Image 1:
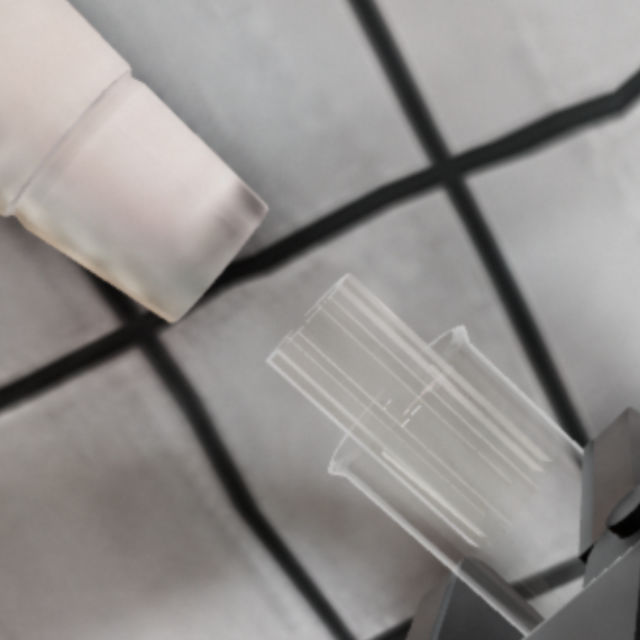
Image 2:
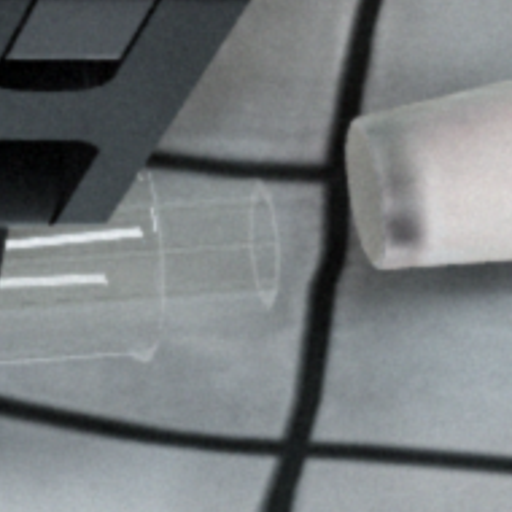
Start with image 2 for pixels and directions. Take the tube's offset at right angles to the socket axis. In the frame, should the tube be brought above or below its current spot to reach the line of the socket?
Above

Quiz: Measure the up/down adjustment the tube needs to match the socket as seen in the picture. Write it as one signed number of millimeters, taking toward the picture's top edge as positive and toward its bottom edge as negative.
+3.3 mm

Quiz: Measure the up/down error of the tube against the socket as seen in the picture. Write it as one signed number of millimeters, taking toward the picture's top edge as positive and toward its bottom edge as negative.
-3.3 mm

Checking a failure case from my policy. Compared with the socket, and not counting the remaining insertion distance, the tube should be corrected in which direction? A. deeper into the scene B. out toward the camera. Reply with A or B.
B

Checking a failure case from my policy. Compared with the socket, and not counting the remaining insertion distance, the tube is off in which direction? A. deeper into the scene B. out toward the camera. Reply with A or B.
A

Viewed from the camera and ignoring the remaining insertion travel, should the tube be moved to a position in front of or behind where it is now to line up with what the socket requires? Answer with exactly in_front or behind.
in_front

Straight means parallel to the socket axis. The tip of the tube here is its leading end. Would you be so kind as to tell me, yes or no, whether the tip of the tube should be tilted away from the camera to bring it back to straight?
No

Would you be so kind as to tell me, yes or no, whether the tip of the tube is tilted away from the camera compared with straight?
Yes

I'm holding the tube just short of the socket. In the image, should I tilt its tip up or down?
Up

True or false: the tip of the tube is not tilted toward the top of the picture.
True
